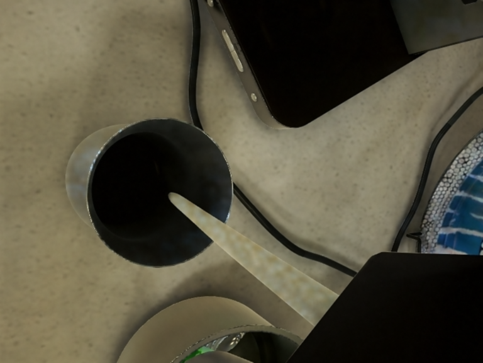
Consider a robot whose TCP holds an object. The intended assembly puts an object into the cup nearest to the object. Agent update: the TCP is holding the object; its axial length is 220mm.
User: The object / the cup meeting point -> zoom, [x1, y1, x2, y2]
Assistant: [40, 50, 330, 340]
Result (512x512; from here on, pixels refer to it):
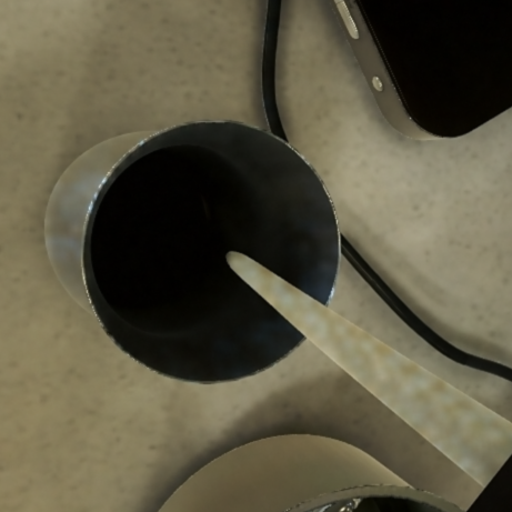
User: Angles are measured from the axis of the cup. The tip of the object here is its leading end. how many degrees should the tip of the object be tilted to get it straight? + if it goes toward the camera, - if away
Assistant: +6°
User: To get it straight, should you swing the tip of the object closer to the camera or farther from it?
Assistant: closer
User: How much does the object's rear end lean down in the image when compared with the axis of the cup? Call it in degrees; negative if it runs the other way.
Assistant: 3
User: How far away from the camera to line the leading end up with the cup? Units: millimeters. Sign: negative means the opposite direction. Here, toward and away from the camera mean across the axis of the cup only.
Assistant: 0.2
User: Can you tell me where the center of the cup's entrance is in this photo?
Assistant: [219, 252]
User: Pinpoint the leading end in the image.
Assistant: [230, 255]
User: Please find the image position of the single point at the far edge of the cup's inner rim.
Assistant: [332, 288]
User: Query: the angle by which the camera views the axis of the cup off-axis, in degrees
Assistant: 16°
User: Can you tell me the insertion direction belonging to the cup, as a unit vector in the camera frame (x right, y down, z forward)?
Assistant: [-0.42, -0.06, 0.91]
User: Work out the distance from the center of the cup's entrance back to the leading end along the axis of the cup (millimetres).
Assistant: 12.2 mm
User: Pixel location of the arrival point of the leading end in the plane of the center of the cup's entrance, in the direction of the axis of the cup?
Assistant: [219, 252]
